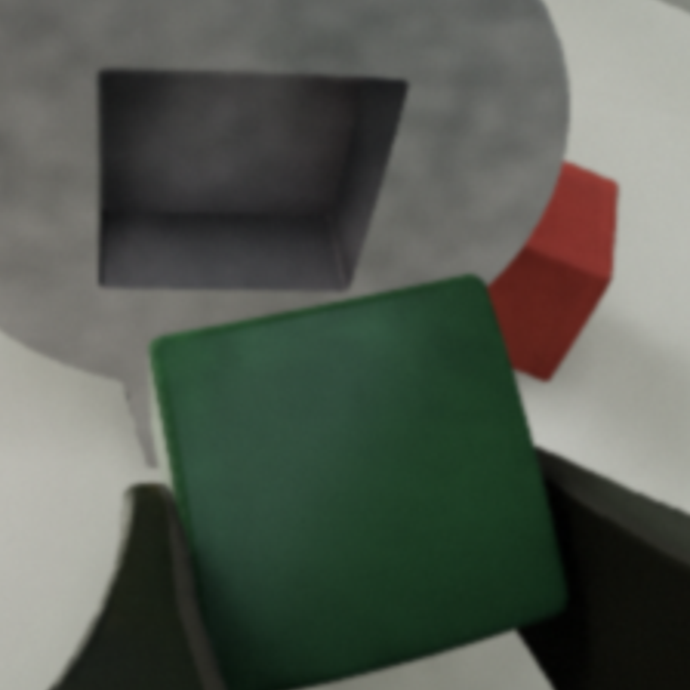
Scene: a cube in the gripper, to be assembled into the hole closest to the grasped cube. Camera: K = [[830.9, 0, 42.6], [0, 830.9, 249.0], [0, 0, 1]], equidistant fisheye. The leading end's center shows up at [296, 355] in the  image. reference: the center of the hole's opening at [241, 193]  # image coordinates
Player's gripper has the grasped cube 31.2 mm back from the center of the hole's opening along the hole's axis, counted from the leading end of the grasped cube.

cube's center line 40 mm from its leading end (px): [348, 597]
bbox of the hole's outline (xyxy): [96, 68, 410, 291]
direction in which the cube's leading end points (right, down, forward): [-0.14, -0.90, 0.42]
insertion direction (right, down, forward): [0.07, -0.72, 0.69]
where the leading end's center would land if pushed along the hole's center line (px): [274, 221]
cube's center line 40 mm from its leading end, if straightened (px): [324, 586]
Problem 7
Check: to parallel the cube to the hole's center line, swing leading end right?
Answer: yes
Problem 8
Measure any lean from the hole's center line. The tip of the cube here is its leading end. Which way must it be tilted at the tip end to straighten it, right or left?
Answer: right
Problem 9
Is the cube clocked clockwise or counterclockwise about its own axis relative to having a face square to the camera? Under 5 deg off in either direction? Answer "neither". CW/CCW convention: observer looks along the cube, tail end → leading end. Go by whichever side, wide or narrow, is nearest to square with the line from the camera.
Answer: clockwise
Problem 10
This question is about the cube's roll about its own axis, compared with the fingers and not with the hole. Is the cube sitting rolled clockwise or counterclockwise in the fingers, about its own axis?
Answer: counterclockwise
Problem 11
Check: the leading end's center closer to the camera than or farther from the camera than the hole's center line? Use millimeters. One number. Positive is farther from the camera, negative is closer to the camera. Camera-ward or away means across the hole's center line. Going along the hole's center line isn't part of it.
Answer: +8.3
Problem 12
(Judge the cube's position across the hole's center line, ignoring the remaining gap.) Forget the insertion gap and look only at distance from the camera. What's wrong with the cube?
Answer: Too far from the camera.
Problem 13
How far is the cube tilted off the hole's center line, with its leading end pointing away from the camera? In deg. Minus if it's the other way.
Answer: -21
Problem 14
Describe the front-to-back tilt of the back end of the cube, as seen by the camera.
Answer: Leaning away from the camera
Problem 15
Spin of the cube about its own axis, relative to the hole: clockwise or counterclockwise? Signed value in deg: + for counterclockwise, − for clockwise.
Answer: +5
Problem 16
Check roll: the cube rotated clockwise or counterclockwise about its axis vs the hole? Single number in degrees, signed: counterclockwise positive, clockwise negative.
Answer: +5
